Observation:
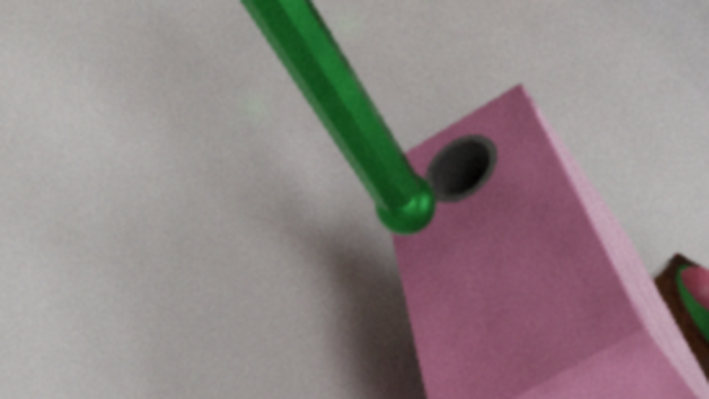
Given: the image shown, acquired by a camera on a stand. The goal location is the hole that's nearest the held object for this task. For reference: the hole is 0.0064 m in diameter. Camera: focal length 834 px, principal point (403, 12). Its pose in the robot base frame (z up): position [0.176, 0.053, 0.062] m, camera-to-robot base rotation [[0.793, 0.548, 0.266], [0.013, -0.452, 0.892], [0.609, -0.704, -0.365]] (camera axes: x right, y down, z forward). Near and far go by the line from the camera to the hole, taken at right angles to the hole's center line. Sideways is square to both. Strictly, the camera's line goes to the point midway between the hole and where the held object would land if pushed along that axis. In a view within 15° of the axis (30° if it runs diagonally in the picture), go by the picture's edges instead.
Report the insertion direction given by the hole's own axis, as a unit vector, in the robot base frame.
[0.92, 0.15, -0.35]
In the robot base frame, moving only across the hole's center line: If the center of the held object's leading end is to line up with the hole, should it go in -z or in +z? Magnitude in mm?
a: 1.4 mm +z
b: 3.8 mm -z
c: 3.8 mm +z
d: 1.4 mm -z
c
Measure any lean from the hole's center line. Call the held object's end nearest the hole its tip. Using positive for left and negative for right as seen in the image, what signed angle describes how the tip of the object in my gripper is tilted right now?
7°
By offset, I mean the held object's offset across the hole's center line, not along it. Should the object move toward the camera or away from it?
away
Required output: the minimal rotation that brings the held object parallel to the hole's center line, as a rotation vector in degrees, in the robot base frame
[1, -8, 0]
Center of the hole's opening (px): (460, 167)
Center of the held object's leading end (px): (417, 222)
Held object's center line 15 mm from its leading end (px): (343, 106)
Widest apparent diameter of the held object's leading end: 55 px
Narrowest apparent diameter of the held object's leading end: 39 px
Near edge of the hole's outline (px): (476, 184)
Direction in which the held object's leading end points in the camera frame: [0.40, 0.75, 0.53]
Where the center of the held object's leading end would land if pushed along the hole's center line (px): (434, 240)
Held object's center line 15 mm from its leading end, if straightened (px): (320, 116)
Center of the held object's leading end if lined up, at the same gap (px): (445, 149)
